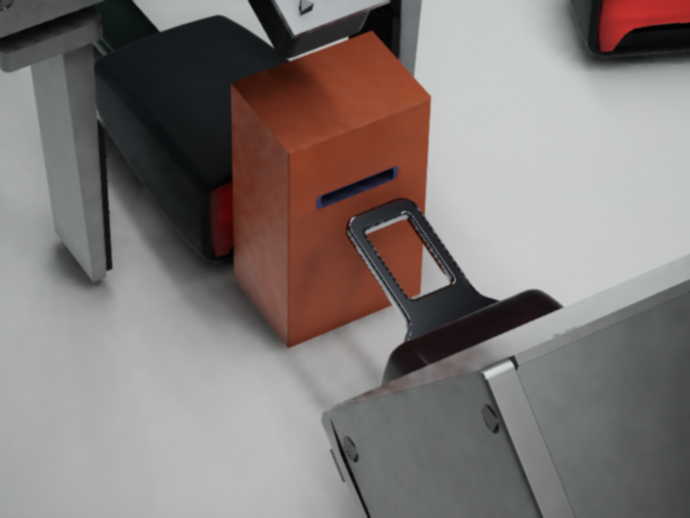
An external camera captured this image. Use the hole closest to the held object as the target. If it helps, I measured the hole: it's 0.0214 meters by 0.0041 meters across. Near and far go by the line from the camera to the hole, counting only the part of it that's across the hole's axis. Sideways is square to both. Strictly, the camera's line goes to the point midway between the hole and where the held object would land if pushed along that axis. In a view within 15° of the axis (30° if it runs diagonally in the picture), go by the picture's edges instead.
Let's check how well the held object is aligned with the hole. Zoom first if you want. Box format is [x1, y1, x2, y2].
[260, 140, 540, 420]
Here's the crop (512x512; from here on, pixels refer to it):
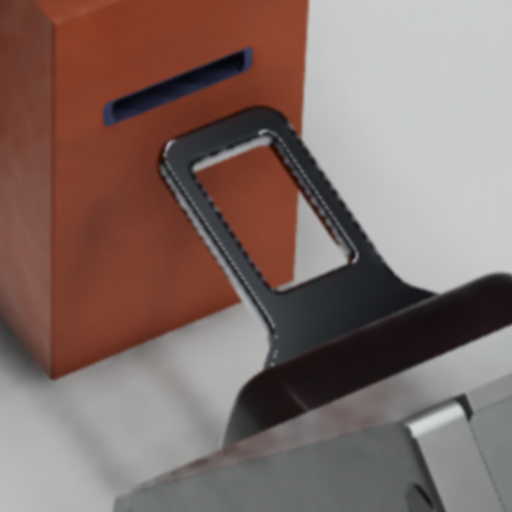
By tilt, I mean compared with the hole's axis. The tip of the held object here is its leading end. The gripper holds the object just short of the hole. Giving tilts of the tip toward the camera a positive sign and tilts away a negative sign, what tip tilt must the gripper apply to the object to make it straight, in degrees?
-11°
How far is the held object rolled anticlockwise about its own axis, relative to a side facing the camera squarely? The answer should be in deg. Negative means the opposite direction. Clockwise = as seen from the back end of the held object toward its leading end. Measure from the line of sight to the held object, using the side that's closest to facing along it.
-26
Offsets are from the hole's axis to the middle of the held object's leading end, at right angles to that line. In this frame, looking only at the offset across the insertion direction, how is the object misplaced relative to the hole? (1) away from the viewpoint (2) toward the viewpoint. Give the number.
1
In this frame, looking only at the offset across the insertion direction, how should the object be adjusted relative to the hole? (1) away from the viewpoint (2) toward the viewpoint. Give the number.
2
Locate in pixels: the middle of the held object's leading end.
x=209, y=126
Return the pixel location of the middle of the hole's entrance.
x=178, y=86
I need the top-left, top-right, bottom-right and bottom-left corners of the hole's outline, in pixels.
x=112, y=102, x=244, y=49, x=243, y=71, x=111, y=123
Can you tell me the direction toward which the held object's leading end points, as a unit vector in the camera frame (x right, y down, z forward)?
[-0.50, -0.76, 0.43]
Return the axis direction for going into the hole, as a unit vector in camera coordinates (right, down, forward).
[-0.51, -0.62, 0.60]
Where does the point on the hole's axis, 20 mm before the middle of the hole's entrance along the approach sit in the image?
x=252, y=175
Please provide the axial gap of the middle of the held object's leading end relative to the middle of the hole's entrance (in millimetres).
7.5 mm
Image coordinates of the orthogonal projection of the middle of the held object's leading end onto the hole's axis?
x=205, y=119
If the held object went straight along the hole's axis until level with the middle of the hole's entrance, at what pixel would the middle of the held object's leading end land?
x=181, y=93
